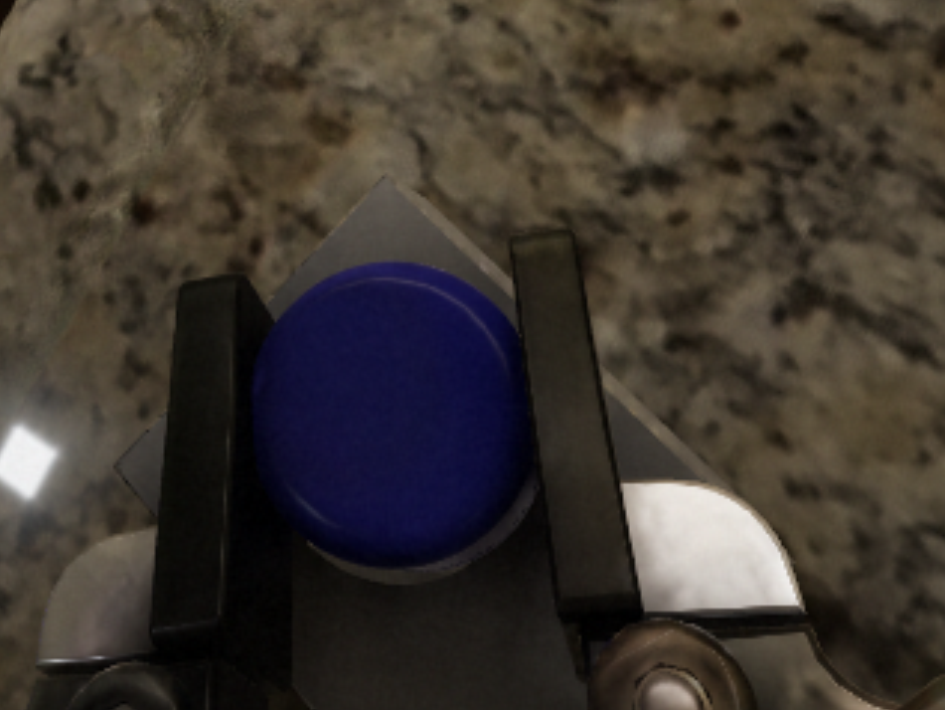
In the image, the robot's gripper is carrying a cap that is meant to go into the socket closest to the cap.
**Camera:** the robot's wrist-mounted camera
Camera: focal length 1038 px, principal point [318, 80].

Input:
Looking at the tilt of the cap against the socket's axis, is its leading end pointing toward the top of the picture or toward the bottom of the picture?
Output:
down
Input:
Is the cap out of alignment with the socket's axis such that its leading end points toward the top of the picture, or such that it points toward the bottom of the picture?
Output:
down
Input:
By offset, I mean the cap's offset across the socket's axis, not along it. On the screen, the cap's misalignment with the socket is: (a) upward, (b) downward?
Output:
(a) upward
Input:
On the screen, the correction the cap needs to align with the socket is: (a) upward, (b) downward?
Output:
(b) downward
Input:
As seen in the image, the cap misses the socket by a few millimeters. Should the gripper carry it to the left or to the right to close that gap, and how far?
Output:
To the left, 4.3 mm
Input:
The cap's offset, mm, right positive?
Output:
4.3 mm
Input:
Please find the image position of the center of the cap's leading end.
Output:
[417, 432]
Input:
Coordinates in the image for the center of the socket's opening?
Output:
[392, 442]
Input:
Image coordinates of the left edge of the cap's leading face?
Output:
[294, 428]
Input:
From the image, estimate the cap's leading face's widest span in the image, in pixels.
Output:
267 px
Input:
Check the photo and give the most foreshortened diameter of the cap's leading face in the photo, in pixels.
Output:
252 px
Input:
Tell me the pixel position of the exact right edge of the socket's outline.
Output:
[525, 447]
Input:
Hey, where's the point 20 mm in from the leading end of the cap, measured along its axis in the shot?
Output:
[386, 403]
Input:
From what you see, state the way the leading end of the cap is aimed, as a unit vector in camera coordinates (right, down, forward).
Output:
[0.24, 0.44, 0.87]
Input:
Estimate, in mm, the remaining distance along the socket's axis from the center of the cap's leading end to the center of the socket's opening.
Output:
Can't tell exactly from nearly end-on: about 0 to 10 mm. A look from the side would help.
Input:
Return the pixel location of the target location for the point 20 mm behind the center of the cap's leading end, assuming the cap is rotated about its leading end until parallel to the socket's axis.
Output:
[386, 456]
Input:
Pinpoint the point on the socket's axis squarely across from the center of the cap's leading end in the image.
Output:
[381, 450]
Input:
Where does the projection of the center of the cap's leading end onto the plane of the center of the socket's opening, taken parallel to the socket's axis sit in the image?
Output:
[425, 425]
